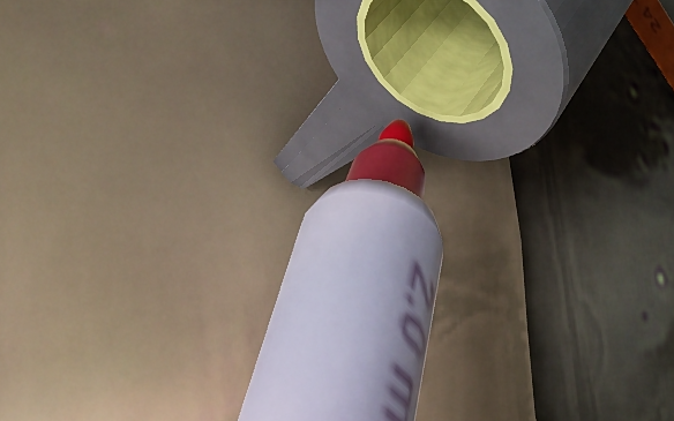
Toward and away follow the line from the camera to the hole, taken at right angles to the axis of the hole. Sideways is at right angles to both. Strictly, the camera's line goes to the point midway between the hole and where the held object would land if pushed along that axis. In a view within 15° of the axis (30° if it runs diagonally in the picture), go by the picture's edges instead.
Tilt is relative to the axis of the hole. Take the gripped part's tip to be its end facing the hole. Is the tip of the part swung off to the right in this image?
No.
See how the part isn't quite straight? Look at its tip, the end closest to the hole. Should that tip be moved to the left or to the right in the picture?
Right
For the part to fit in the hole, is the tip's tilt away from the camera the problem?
Yes
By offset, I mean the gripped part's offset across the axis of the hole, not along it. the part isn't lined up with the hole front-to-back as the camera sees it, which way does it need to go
forward, toward the camera
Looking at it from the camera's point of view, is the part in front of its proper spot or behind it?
behind
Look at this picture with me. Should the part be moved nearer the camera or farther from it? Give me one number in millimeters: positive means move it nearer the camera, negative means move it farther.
+9.8 mm
